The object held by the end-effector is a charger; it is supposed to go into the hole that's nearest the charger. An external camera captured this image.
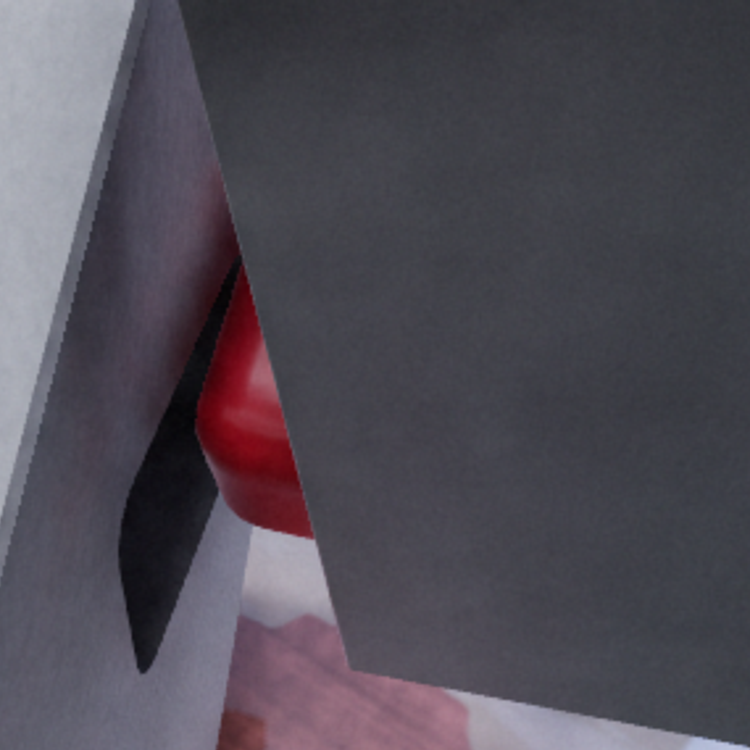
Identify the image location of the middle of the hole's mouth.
(193, 463)
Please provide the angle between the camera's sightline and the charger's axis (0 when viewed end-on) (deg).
78°
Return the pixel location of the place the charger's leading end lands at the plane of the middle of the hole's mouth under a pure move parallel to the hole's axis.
(213, 304)
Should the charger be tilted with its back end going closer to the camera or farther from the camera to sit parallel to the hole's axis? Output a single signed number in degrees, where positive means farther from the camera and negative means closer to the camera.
1
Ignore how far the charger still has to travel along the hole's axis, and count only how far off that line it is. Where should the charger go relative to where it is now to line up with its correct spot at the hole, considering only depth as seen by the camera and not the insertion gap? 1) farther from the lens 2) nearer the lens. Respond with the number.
1
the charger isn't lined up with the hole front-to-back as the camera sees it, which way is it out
forward, toward the camera
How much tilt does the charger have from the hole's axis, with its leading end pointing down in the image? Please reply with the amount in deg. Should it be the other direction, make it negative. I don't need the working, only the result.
-1
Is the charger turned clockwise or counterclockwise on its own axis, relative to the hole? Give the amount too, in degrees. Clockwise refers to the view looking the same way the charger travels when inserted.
counterclockwise, 22°
